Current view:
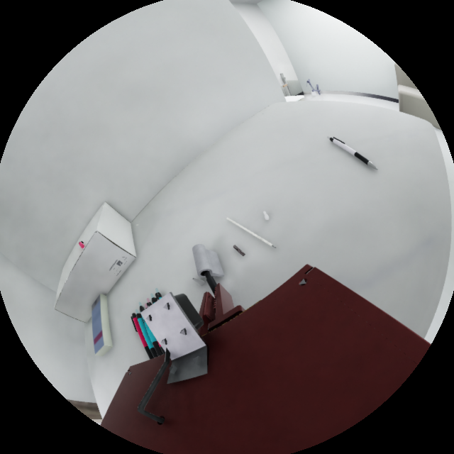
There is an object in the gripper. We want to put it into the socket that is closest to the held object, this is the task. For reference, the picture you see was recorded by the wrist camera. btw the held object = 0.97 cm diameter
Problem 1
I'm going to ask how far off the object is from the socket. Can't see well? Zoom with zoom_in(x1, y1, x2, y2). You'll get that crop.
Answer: zoom_in(150, 230, 250, 330)
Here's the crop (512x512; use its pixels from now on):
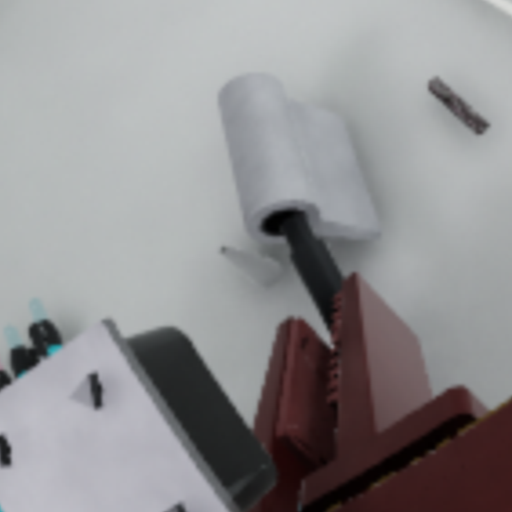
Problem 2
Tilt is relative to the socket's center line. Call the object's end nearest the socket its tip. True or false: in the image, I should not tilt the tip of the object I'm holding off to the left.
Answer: True
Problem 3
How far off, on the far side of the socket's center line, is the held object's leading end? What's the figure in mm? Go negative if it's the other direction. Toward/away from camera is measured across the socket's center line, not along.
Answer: -0.3
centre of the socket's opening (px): (283, 222)
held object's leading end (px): (293, 224)
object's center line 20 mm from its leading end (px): (328, 287)
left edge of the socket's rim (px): (263, 227)
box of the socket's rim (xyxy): [263, 210, 304, 234]
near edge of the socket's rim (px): (280, 211)
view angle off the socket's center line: 57 deg
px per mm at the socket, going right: 4.1
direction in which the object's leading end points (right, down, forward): [-0.47, -0.57, 0.67]
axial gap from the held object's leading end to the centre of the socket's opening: 1.3 mm
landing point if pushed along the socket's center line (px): (292, 219)
